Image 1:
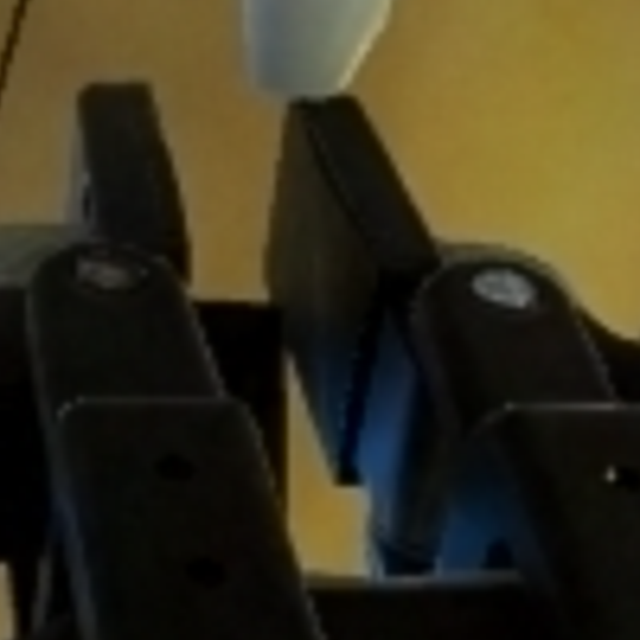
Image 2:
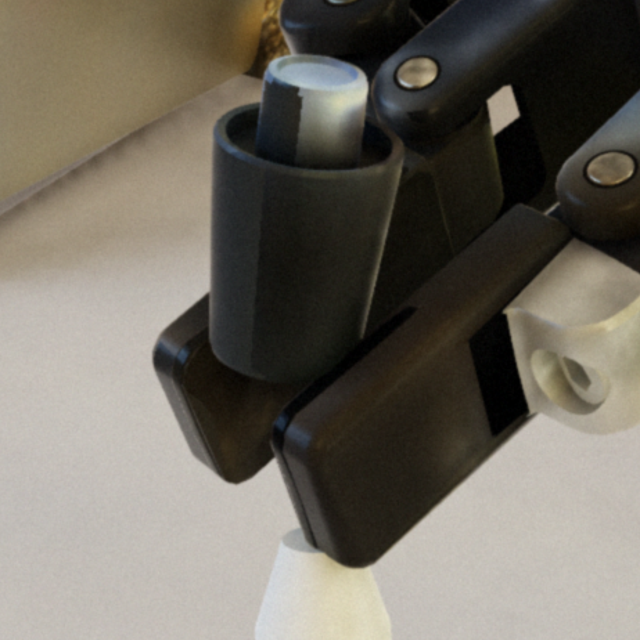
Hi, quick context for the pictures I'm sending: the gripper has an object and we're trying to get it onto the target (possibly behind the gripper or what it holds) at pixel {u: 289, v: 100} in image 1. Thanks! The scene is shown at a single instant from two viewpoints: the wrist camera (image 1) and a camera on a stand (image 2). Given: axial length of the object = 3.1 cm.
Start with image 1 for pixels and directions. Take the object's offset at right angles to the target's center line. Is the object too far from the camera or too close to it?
Too far from the camera, by 1.5 mm.
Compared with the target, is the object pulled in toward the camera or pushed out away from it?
Pushed out
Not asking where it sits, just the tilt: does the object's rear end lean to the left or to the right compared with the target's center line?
right
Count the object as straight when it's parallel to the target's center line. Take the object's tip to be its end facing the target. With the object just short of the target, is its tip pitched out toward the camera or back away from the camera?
Out toward the camera
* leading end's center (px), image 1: (206, 300)
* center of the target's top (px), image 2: (320, 538)
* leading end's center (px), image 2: (283, 350)
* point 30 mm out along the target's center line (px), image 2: (310, 263)
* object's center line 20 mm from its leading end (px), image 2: (305, 170)
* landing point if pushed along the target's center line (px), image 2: (290, 538)
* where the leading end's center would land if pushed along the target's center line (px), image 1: (262, 95)
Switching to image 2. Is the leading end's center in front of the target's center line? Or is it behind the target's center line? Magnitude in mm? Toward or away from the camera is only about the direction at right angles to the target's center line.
behind, 0.5 mm
